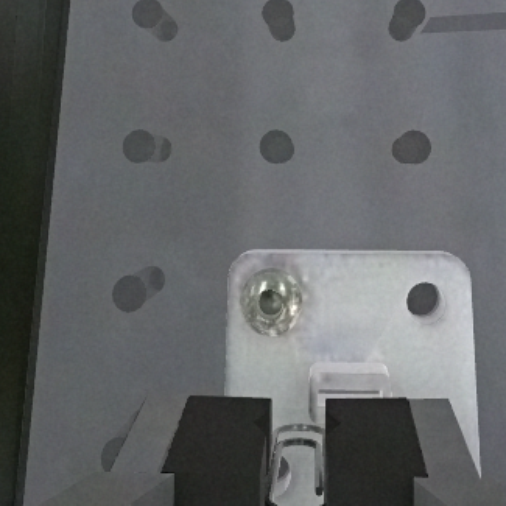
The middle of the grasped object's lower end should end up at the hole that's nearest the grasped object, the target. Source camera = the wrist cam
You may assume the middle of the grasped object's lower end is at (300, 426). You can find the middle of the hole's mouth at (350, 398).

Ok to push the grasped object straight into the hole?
No. Tilt the grasped object's back end 6° away from the camera, pivoting on its leading end. Shift the grasped object 7.3 mm right and 2.5 mm toward the camera. Then push it straight in.
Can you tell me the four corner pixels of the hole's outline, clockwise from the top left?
(317, 389), (382, 390), (383, 407), (317, 406)
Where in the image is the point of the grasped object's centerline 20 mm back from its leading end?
(297, 469)
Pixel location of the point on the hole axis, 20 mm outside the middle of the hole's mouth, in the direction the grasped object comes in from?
(356, 452)
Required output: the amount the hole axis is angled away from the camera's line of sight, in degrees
16
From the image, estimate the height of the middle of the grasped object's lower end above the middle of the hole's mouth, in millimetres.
4.0
